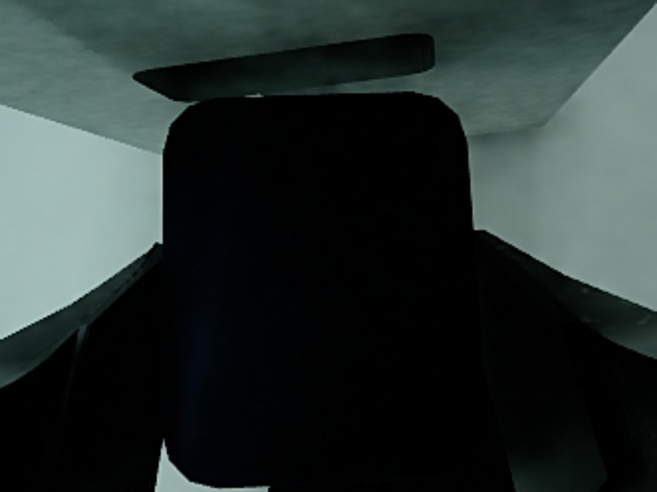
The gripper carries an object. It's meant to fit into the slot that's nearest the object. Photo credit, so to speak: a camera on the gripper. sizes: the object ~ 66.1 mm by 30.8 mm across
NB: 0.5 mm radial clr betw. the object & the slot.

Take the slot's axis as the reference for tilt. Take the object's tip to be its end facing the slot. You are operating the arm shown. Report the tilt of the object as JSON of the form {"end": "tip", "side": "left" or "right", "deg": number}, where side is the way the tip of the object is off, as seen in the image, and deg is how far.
{"end": "tip", "side": "right", "deg": 3}
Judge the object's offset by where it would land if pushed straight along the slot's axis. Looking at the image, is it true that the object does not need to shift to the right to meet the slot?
Yes
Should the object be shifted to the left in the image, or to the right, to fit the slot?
It should be shifted to the left.
